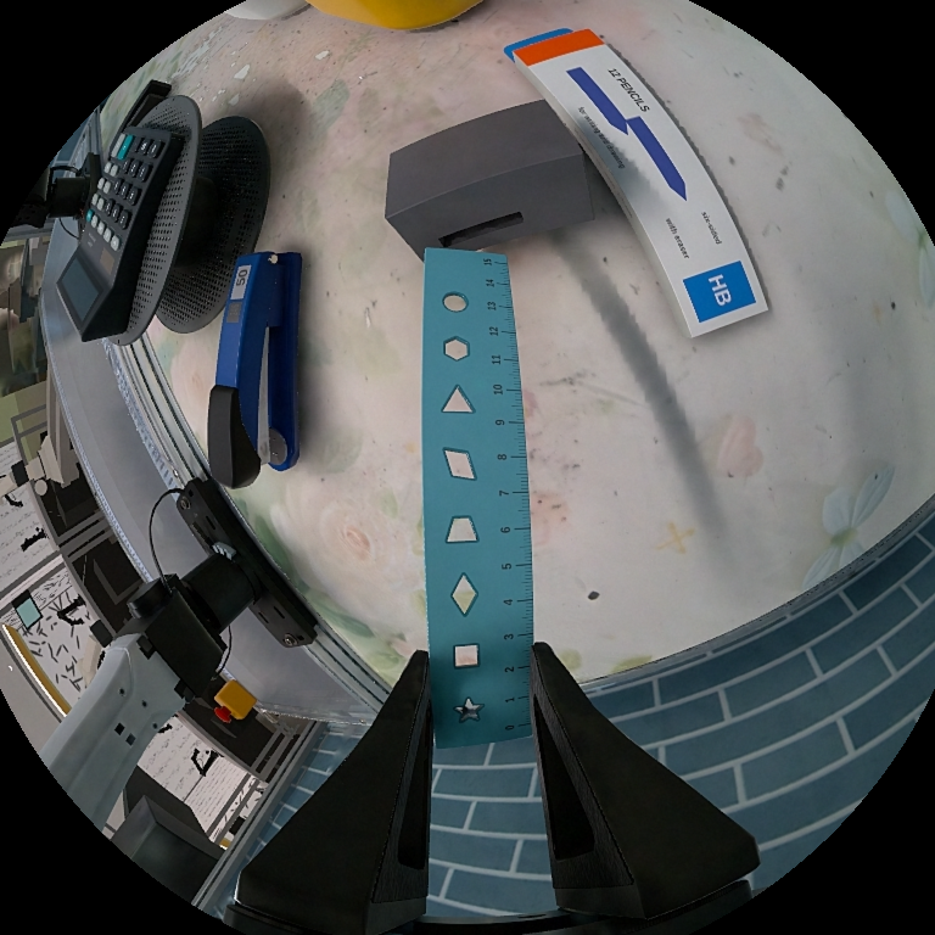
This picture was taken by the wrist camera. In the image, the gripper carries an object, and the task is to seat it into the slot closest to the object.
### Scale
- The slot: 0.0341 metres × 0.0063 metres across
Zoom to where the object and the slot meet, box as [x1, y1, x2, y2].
[280, 80, 780, 580]
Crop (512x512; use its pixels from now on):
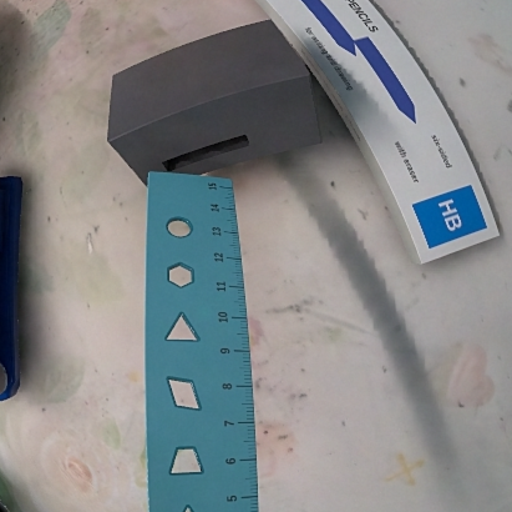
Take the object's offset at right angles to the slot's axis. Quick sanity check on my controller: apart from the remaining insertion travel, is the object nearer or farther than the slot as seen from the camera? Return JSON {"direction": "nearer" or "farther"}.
{"direction": "nearer"}
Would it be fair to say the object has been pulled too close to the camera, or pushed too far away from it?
pulled
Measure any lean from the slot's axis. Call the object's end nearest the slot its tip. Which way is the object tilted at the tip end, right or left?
Right
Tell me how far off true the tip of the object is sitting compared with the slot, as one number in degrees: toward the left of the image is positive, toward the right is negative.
-4°
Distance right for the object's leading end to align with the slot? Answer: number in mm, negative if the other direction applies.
6.6
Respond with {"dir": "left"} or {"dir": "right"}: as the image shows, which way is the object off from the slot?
{"dir": "left"}
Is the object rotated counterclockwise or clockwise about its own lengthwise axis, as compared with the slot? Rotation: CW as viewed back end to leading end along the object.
clockwise
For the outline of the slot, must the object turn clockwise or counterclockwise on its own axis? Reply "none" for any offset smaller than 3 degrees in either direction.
counterclockwise
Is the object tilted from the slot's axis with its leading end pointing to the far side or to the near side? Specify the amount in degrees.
0 degrees
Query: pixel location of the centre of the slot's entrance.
[205, 152]
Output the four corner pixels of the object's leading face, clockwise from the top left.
[148, 170], [232, 178], [230, 181], [148, 174]
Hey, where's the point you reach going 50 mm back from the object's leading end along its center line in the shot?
[196, 301]
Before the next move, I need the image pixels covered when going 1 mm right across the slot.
2.6
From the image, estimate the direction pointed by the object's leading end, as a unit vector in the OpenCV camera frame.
[-0.03, -0.98, 0.17]
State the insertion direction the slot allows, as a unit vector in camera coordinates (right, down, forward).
[-0.10, -0.98, 0.19]
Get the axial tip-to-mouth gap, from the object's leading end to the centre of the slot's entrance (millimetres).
15.9 mm
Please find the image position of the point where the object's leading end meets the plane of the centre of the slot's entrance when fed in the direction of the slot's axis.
[186, 147]
